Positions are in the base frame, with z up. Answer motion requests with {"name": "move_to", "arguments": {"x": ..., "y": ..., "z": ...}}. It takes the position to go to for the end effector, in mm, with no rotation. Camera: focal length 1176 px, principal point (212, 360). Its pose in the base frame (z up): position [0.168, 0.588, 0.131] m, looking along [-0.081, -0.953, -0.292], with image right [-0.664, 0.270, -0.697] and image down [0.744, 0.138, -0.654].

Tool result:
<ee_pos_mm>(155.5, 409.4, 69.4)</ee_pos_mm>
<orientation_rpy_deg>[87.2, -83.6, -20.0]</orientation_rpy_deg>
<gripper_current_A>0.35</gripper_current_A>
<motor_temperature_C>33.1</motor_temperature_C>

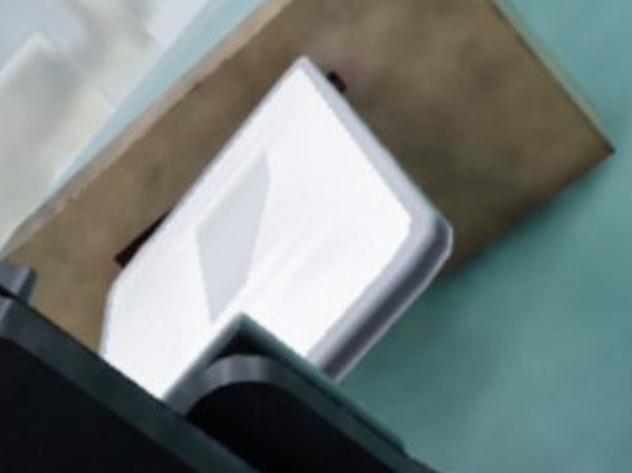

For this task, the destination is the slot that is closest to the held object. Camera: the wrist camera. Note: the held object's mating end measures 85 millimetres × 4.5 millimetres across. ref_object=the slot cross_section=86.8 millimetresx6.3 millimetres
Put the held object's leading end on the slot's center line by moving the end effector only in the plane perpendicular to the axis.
{"name": "move_to", "arguments": {"x": 155.5, "y": 409.4, "z": 64.8}}
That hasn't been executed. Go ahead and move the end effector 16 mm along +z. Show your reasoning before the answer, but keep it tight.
Now at (155.5, 409.4, 69.4)
Move by (0.0, 0.0, 16.0)
x: 155.5 + 0.0 = 155.5
y: 409.4 + 0.0 = 409.4
z: 69.4 + 16.0 = 85.4
So: {"name": "move_to", "arguments": {"x": 155.5, "y": 409.4, "z": 85.4}}
